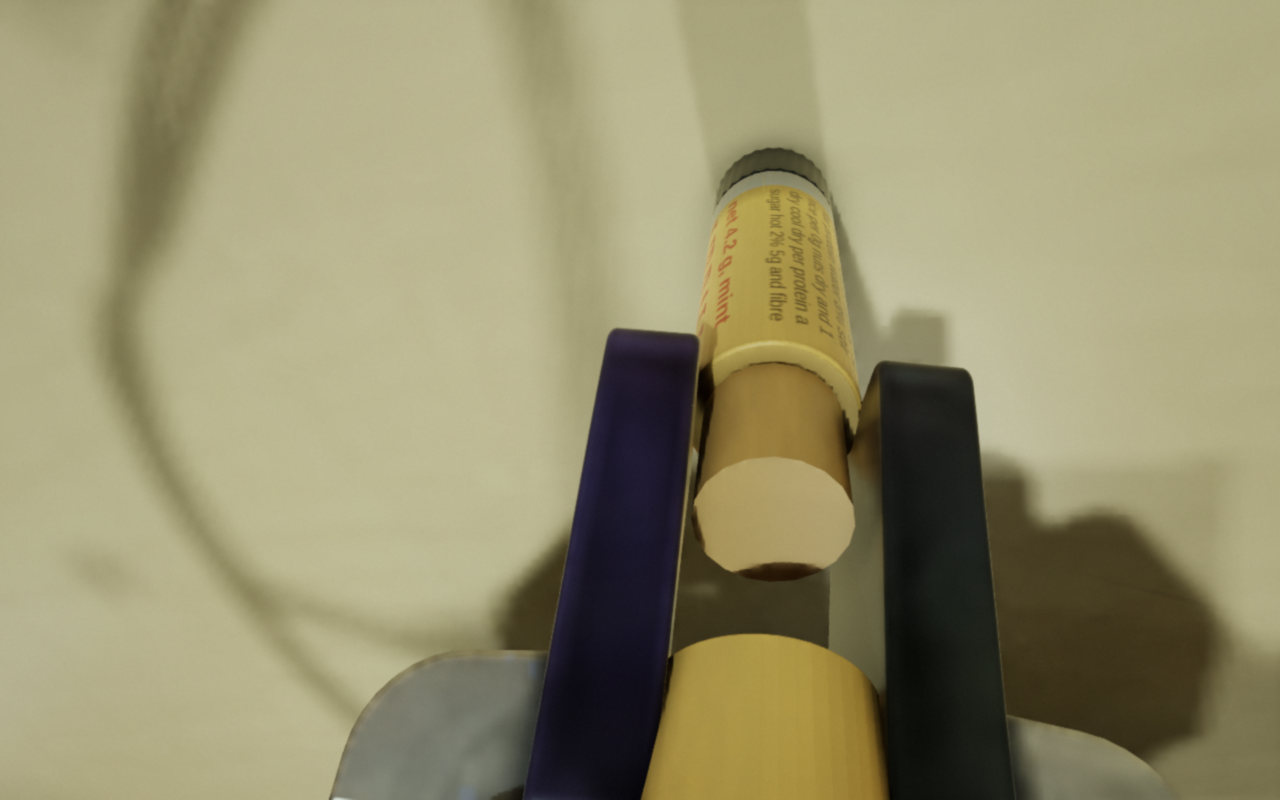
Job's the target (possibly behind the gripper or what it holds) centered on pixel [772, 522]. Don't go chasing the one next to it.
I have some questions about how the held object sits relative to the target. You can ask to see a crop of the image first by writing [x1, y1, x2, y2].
[490, 220, 1070, 800]
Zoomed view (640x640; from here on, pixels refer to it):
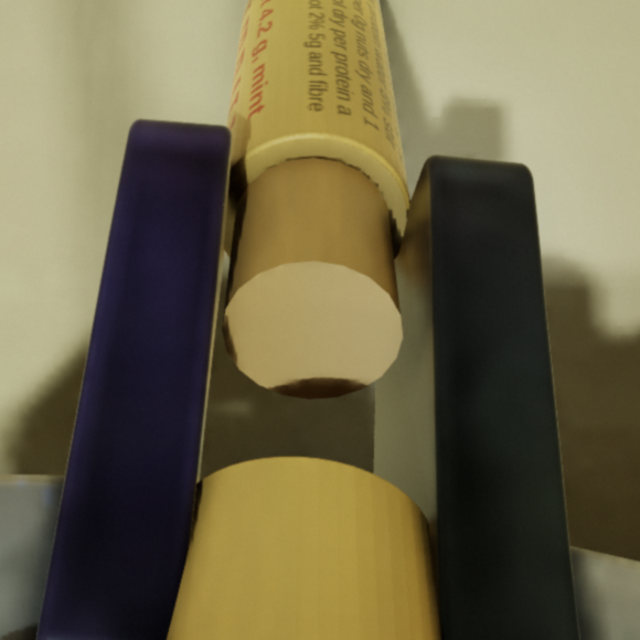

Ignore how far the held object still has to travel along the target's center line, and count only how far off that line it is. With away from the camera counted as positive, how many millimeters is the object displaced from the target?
6.5 mm

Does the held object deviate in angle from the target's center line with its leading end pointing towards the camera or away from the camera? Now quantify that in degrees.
towards, 3 deg

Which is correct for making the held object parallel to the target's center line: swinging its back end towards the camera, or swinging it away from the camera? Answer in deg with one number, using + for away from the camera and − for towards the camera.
-3

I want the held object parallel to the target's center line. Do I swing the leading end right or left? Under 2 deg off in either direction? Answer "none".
none
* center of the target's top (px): (311, 333)
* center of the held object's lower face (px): (299, 537)
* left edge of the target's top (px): (221, 331)
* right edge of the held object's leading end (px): (432, 545)
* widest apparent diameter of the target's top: 179 px
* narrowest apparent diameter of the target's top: 135 px
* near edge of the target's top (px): (312, 260)
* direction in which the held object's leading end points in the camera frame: [0.13, -0.58, 0.80]
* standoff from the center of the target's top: 11.0 mm
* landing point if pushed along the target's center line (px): (301, 405)
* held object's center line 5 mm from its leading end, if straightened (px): (299, 612)
